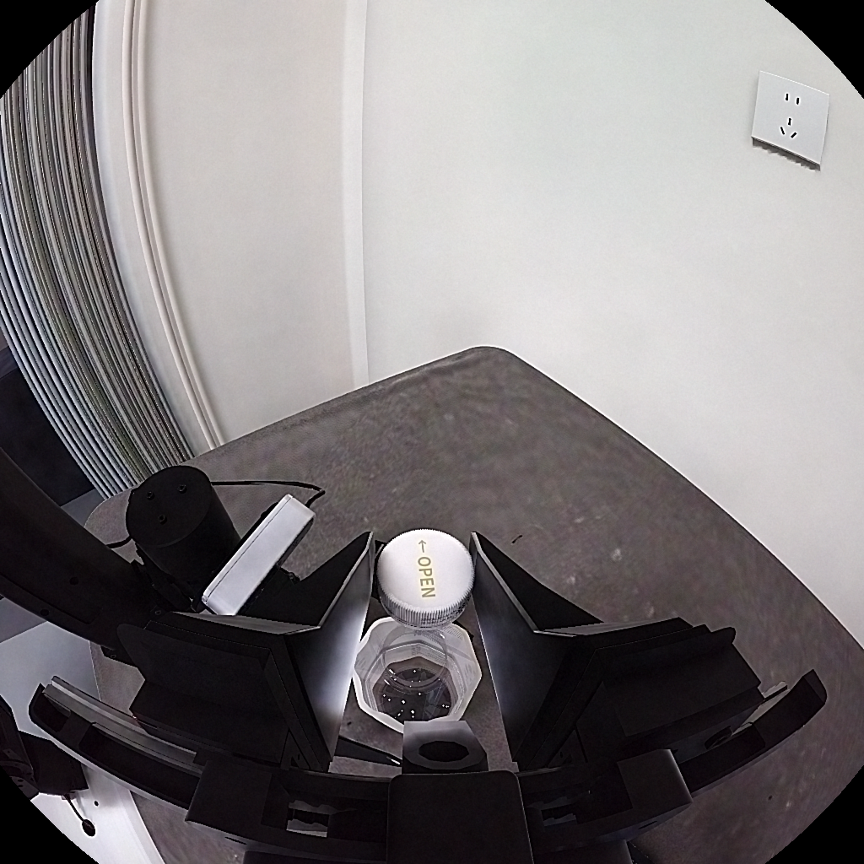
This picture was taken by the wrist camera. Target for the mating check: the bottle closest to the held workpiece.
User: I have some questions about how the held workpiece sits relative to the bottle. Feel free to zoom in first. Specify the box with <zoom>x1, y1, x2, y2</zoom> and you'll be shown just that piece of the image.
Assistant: <zoom>330, 550, 530, 750</zoom>
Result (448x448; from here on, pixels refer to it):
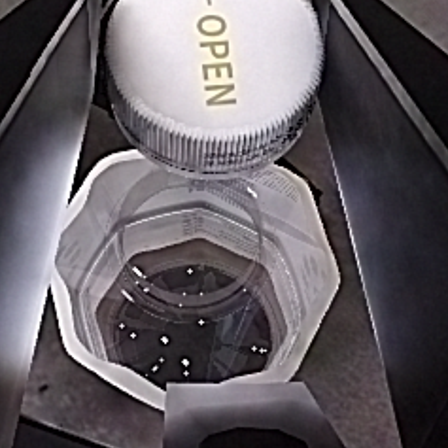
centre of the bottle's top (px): (190, 226)
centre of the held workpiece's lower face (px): (211, 88)
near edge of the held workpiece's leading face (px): (211, 180)
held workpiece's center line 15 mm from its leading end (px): (216, 39)
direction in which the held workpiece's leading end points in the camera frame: [-0.06, 0.77, 0.64]
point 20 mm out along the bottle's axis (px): (189, 195)
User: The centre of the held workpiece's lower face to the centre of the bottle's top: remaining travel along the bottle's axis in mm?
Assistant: Unclear when looking along the axis: roughly 14 to 30 mm. A side view would settle it.
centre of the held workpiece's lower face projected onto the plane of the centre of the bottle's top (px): (209, 145)
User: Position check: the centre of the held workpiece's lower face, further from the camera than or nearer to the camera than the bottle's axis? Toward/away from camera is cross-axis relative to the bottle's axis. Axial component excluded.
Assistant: further
